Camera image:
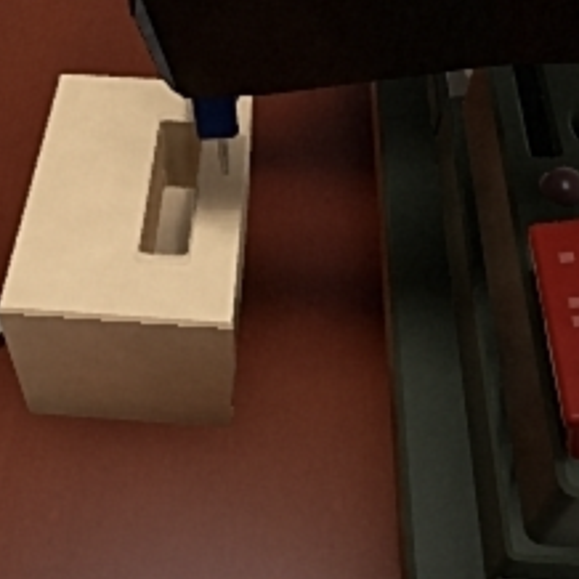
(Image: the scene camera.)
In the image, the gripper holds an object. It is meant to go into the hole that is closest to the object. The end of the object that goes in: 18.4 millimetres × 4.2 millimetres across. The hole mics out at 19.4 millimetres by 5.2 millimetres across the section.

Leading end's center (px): (225, 138)
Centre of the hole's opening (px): (172, 183)
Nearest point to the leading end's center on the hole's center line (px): (172, 170)
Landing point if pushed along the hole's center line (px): (225, 151)

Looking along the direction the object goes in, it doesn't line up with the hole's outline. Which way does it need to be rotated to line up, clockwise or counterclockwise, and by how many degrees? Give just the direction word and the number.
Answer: clockwise 5

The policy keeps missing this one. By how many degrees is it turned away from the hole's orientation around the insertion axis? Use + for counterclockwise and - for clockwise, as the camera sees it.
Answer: 5°

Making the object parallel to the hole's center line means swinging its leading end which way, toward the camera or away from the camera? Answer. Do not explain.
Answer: Away

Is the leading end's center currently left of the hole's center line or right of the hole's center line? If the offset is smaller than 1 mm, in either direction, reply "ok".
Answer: Right

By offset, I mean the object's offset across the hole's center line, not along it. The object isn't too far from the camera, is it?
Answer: Yes, it is.

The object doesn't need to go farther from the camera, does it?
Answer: No, it doesn't.

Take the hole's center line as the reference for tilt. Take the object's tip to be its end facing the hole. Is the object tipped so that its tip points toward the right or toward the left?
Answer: Its tip points toward the right.

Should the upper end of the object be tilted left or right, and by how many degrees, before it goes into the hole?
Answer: Right, 6 degrees
